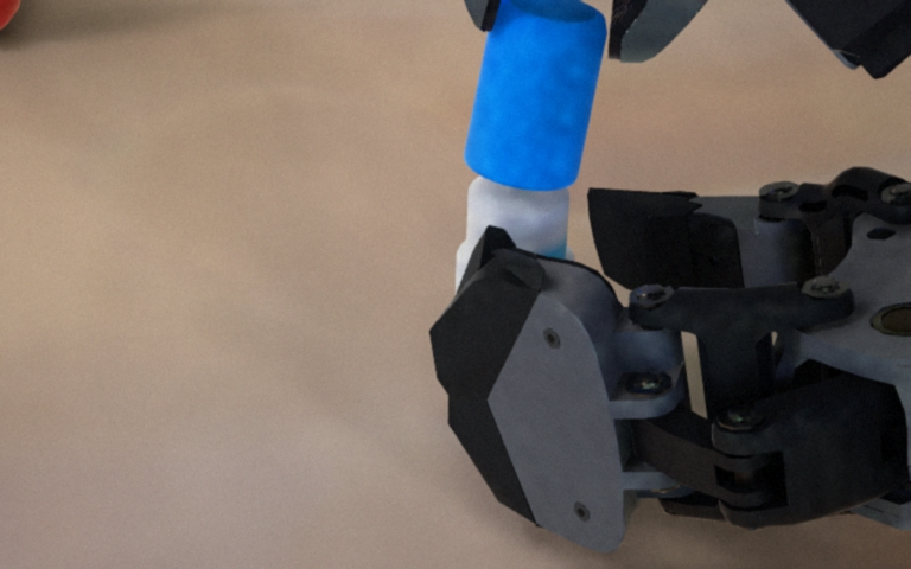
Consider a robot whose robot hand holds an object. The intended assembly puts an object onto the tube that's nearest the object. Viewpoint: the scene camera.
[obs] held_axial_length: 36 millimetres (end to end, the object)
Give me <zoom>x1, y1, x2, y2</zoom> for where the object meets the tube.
<zoom>280, 0, 620, 340</zoom>
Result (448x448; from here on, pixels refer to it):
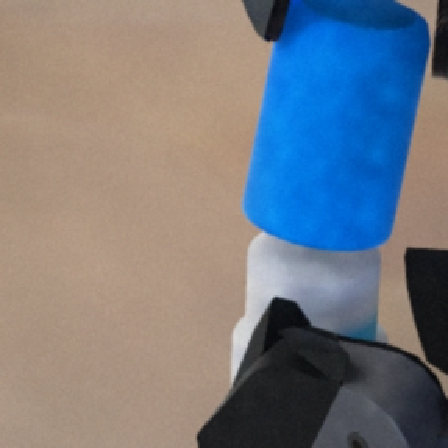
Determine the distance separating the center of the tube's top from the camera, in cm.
42.9 cm
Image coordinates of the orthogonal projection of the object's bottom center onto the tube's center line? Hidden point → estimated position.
(316, 218)
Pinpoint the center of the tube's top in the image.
(314, 250)
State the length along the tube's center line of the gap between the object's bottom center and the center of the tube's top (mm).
6.0
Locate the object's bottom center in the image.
(316, 218)
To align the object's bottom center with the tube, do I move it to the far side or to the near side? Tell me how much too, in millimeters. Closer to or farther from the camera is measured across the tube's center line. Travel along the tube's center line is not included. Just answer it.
0.2 mm to the far side
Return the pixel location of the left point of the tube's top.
(247, 246)
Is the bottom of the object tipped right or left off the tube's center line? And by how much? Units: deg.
8° left
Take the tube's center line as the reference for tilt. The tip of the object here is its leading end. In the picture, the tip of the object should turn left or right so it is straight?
right
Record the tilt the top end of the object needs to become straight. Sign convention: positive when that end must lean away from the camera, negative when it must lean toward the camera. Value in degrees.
-8°
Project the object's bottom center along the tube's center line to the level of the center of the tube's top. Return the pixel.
(315, 250)
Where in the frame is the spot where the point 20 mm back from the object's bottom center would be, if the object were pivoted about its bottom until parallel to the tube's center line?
(322, 109)
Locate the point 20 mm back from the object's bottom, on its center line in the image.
(339, 103)
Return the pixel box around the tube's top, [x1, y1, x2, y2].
[247, 215, 381, 286]
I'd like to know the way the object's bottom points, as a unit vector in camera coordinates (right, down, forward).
[-0.17, 0.88, 0.44]
